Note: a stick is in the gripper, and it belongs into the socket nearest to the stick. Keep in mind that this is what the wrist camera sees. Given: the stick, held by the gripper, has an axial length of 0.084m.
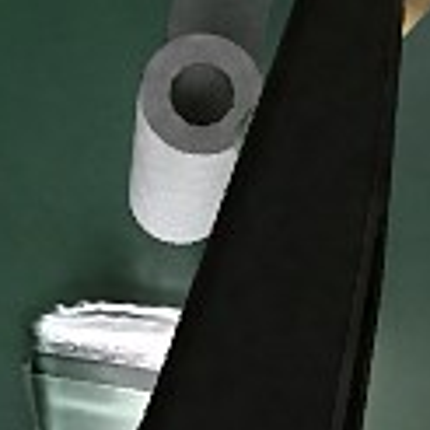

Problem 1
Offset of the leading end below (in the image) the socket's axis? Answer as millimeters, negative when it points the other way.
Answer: 6.5
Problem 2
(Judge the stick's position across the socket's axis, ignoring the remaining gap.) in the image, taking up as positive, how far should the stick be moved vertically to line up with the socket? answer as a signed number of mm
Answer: +6.5 mm
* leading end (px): (262, 141)
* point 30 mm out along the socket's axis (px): (221, 6)
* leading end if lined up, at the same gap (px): (209, 61)
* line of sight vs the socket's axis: 13 degrees
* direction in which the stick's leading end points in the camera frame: [-0.12, 0.25, 0.96]
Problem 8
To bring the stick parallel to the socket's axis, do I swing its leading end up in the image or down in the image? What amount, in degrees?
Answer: Unclear from this view: probably between 24 degrees up and 43 degrees down. I'd look again from closer, or from another side.
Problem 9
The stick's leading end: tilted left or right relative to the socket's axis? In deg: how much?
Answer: Hard to tell from this view: somewhere between 37 degrees left and 30 degrees right. I'd look again from closer, or from another side.
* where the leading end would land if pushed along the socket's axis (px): (251, 169)
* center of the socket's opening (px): (202, 94)
